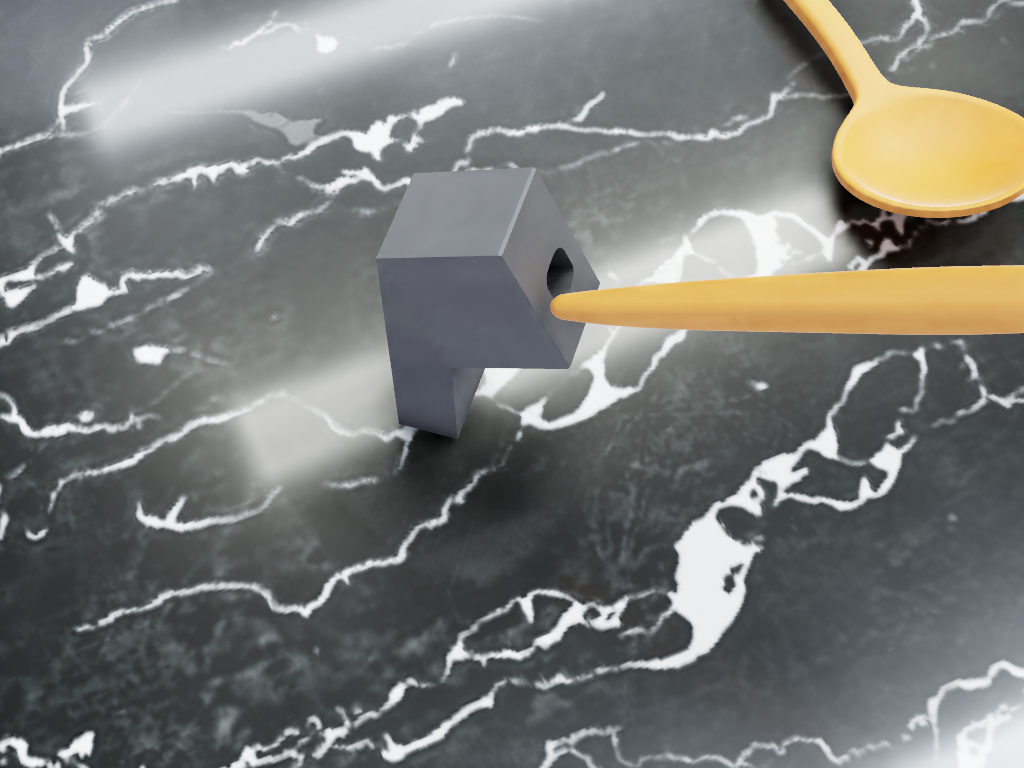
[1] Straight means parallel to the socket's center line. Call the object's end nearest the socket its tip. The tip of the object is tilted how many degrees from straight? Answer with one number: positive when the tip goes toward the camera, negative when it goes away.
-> -8°

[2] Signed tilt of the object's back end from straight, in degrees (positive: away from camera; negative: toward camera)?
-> -8°

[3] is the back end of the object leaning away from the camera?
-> no

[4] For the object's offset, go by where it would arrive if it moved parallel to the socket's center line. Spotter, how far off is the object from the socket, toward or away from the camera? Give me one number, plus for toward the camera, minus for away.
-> +7 mm

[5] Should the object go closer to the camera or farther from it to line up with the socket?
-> Farther

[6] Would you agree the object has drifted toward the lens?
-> Yes

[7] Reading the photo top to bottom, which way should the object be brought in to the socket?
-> Toward the top

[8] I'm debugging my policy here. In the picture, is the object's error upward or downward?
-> Downward

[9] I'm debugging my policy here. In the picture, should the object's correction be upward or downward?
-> Upward
